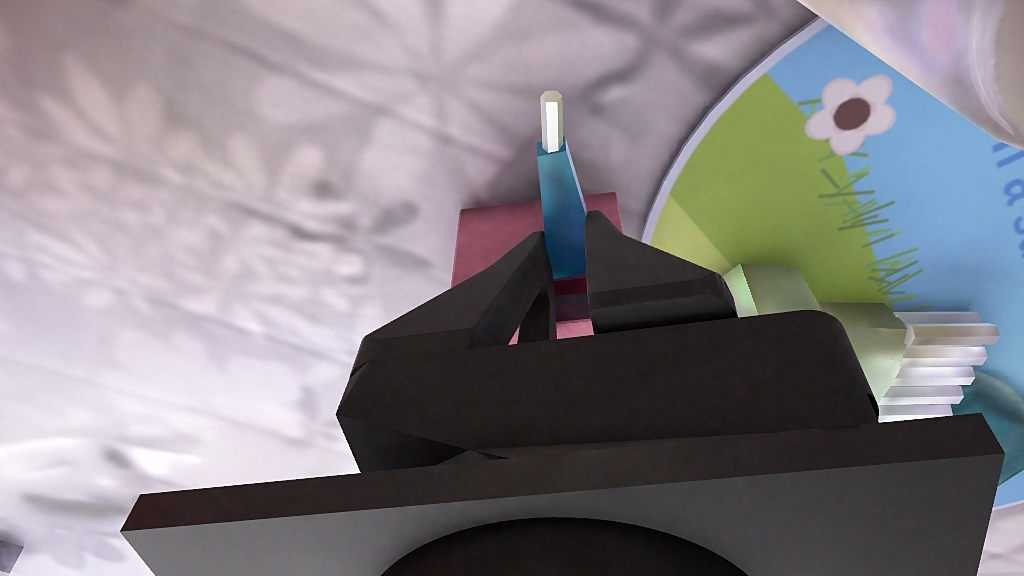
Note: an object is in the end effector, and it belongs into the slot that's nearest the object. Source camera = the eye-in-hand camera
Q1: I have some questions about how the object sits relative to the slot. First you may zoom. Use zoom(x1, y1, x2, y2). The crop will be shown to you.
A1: zoom(410, 80, 650, 320)
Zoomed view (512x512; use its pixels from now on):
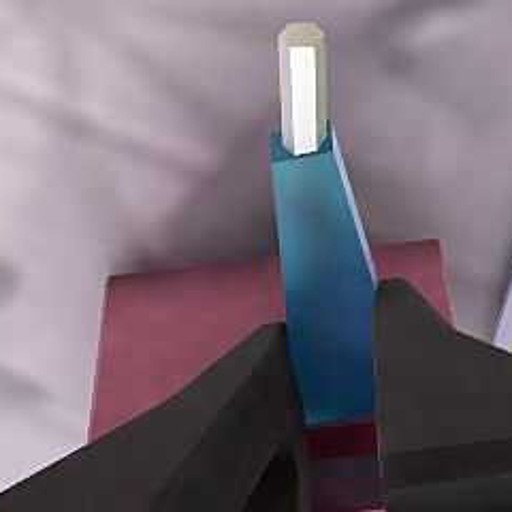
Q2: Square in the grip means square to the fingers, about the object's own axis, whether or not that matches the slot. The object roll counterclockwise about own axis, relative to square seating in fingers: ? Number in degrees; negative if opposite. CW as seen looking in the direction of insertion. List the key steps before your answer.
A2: Across its leading end, its midline runs from (295, 410) to (409, 397)
Square in the fingers, that would run from (295, 410) to (409, 398)
So it's rolled about 1° counterclockwise
So: 1
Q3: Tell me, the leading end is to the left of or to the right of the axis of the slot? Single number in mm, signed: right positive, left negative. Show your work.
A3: Leading end at (352, 404), slot at (358, 439)
Gap along the axis ≈ 2.3 mm
Pushed straight in, it lands at (354, 419)
Its miss has a component of 2.3 px left
Scale that way ≈ 8.52 px/mm
Offset = 2.3 / 8.52 = 0.3 mm
So: -0.3
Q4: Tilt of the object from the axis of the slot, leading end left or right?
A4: Right
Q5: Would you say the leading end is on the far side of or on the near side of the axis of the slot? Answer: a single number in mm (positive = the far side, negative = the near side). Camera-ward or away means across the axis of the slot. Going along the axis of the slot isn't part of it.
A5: 3.8
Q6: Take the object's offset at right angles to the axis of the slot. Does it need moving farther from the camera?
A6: No.
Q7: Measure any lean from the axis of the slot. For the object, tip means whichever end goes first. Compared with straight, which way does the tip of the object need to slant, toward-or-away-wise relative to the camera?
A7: Toward the camera
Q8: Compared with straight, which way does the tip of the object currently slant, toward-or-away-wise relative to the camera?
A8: Away from the camera
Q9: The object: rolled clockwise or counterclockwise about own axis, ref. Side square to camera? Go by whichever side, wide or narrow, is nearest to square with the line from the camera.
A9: Clockwise
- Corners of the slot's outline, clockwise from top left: (296, 430), (418, 417), (422, 449), (298, 461)
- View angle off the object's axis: 42°
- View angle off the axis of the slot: 51°
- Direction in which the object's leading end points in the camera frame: [0.18, 0.65, 0.74]
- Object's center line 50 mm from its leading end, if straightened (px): (306, 10)
